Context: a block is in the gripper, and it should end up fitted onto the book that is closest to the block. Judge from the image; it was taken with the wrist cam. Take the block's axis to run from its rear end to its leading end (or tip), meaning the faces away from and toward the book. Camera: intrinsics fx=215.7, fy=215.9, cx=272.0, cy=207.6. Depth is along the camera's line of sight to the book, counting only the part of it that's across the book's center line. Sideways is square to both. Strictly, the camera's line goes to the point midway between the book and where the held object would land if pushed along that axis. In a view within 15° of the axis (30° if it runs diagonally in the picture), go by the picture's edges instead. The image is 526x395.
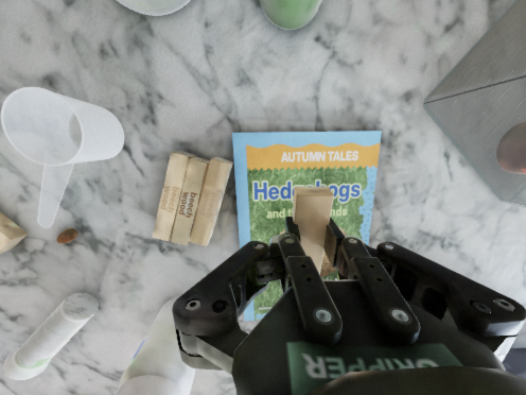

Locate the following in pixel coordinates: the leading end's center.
[306, 229]
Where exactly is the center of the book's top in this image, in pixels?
[305, 236]
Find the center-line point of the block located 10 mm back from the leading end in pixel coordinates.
[308, 237]
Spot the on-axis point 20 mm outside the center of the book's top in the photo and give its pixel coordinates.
[310, 244]
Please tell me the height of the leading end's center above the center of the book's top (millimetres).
34.6
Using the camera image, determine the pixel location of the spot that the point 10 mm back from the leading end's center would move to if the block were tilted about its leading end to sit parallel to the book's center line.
[309, 234]
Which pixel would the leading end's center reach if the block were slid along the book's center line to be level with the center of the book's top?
[298, 216]
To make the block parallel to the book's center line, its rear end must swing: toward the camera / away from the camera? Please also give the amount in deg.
9° toward
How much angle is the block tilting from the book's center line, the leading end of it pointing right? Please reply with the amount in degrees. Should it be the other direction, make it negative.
10
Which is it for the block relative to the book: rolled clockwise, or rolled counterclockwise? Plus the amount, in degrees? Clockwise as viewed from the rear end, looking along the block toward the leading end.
2° clockwise
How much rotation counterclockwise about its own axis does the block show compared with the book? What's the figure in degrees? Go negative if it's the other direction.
-2
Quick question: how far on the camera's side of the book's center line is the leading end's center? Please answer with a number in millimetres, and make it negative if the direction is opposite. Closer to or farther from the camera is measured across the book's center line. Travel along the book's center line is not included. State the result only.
21.9
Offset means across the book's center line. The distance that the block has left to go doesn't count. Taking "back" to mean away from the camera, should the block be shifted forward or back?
back
